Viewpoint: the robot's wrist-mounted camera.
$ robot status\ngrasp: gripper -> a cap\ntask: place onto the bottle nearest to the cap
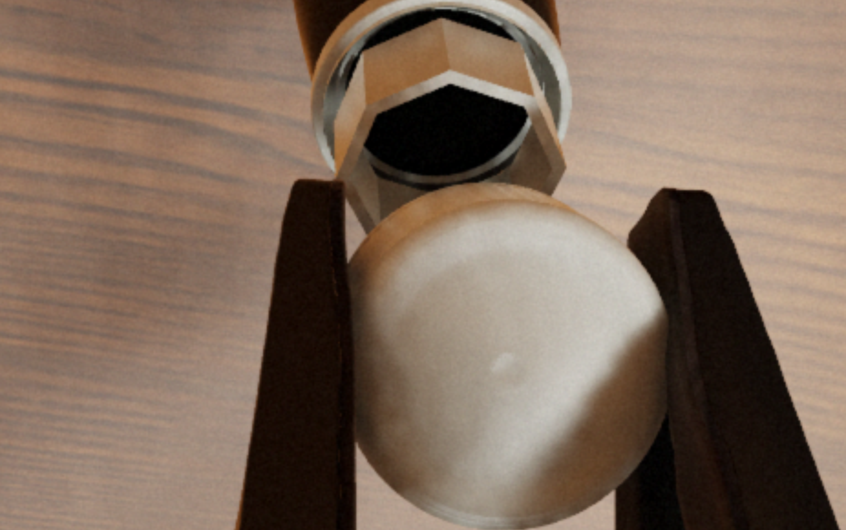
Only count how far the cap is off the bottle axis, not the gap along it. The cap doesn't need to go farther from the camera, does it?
No, it doesn't.

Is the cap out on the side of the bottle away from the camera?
Yes

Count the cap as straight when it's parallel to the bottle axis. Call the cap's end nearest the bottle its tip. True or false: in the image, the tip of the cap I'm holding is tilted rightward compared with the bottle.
False

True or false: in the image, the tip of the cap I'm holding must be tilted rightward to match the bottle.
True

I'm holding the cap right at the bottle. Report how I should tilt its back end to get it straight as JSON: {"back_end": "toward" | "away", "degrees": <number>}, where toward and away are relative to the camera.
{"back_end": "away", "degrees": 27}

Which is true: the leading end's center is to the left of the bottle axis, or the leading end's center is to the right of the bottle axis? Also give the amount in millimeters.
right, 1 mm

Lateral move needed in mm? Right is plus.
-1 mm
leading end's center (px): (482, 337)
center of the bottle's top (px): (450, 173)
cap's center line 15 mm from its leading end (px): (507, 368)
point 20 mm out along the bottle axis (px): (467, 283)
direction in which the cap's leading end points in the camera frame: [-0.04, -0.12, 0.99]
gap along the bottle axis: 22 mm
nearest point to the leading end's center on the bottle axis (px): (469, 297)
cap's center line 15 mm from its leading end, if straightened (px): (499, 443)
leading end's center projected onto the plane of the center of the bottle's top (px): (462, 211)
